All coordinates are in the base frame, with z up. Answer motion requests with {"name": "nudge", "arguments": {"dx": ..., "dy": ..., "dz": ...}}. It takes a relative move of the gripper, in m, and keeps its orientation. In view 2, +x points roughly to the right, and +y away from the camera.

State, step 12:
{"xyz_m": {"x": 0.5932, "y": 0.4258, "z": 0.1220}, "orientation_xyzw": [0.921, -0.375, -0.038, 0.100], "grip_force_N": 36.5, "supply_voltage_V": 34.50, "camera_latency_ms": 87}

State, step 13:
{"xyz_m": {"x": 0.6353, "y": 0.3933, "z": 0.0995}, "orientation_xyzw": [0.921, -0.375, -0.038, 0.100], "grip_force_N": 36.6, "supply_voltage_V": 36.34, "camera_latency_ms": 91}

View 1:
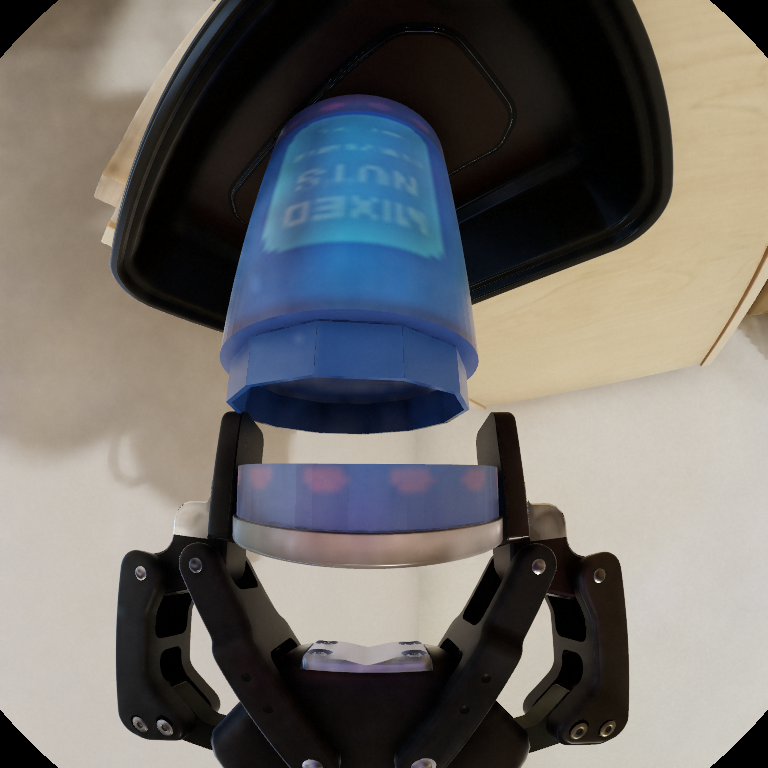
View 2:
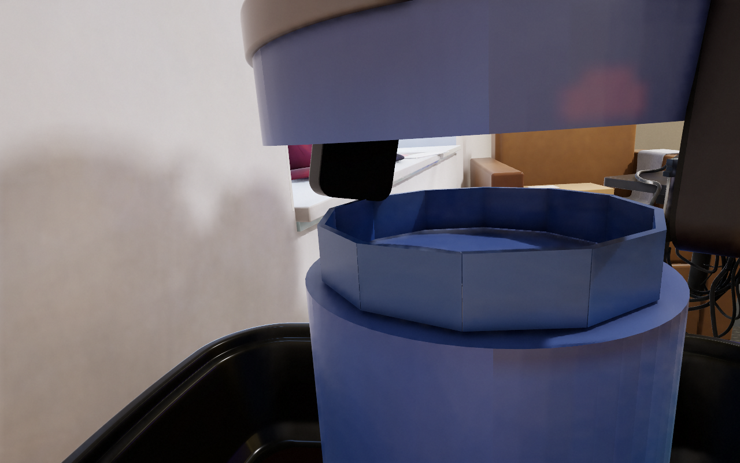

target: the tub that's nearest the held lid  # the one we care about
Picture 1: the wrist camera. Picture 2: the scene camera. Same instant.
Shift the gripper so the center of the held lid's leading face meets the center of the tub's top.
{"name": "nudge", "arguments": {"dx": 0.0015, "dy": 0.0089, "dz": -0.0156}}

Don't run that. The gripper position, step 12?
{"x": 0.5932, "y": 0.4258, "z": 0.1220}

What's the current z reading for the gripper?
0.0995

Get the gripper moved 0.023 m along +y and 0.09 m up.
{"name": "nudge", "arguments": {"dx": 0.0000, "dy": 0.0230, "dz": 0.0900}}
